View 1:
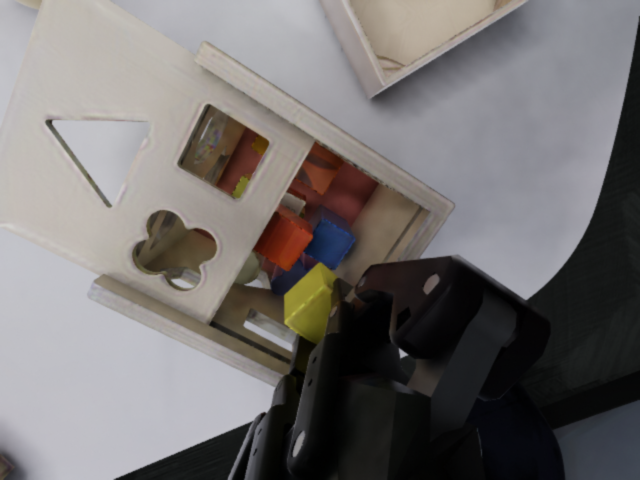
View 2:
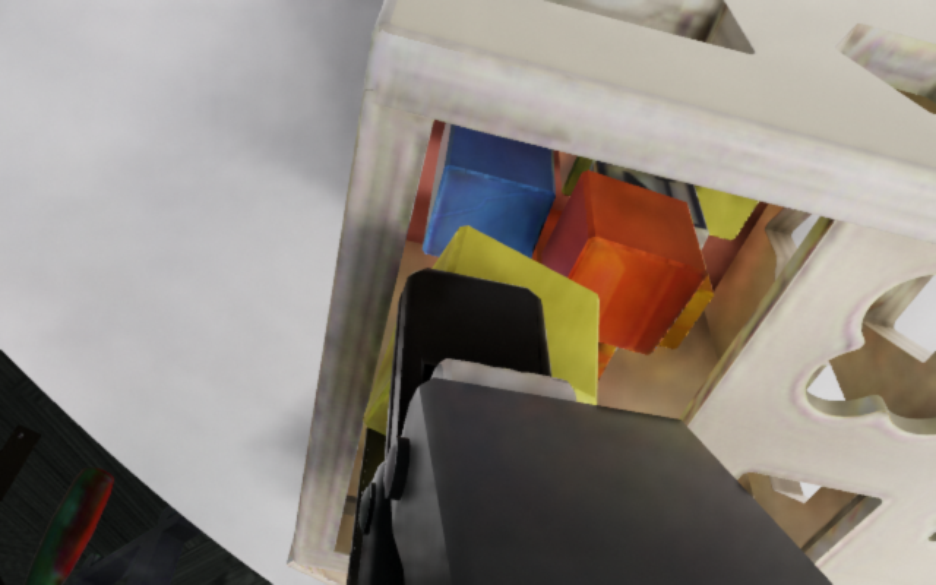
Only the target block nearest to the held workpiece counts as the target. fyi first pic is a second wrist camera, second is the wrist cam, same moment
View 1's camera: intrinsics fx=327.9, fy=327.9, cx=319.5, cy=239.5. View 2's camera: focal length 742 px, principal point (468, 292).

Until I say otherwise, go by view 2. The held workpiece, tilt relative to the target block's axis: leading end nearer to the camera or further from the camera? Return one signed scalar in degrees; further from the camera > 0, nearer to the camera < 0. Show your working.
Leading end at (494, 309)
10 mm back along its center line: (487, 343)
If it were straight, that would be at (492, 345)
The difference has a component of 1.3 px nearer to the camera
At about 3.79 px/mm, that's 1.3 / 3.79 = 0.3 mm
Its back end leans asin(0.3 / 10) = 2° that way, so its leading end points further from the camera
=> 2

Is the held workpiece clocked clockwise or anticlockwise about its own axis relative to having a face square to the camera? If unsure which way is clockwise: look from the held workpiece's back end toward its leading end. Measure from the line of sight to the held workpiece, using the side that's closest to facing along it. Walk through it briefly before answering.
Across its leading end, its midline runs from (426, 274) to (559, 342)
Square to the camera, that would run from (419, 294) to (569, 323)
So it's rolled about 21° clockwise
=> Clockwise

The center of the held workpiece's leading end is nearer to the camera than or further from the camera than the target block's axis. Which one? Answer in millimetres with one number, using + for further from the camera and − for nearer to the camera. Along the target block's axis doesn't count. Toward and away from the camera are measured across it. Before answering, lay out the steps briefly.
View 2: leading end at (494, 309), target block at (486, 225)
View 1: leading end at (319, 293), target block at (328, 245)
Let g be the gap along the axis, d the offset away from view 2's camera, and s the offset to the right in view 2
s ≈ 2.9 mm
In view 2 it looks 16.1 mm out along the axis: 0.59 g + 0.81 d - 0.01 s = 16.1
In view 1 it looks 27.1 mm out along the axis: 0.3 g - 0.83 d - 0.47 s = 27.1
Solving: g = 49.7 mm, d = -16.3 mm
=> -16.3

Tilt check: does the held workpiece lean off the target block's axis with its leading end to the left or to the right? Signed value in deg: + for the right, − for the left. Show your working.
Leading end at (494, 309)
10 mm back along its center line: (487, 343)
If it were straight, that would be at (492, 345)
The difference has a component of 5.1 px to the left
At about 5.37 px/mm, that's 5.1 / 5.37 = 0.9 mm
Its back end leans asin(0.9 / 10) = 5° that way, so its leading end points to the right
=> 5

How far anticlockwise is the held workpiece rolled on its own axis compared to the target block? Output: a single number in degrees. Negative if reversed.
-13
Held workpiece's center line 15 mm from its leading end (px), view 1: (322, 307)
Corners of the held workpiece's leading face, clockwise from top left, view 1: (282, 295), (320, 260), (355, 292), (318, 324)
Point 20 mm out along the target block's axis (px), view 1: (330, 254)
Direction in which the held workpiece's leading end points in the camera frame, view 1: [-0.11, -0.34, 0.93]
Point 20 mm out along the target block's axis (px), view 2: (483, 274)
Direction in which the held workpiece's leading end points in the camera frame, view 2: [0.15, -0.62, 0.77]
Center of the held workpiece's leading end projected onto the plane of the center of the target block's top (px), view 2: (500, 172)
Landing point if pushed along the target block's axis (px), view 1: (317, 264)

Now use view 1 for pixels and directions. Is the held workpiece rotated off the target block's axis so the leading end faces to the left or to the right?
Left

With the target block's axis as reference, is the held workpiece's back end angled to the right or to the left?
Right
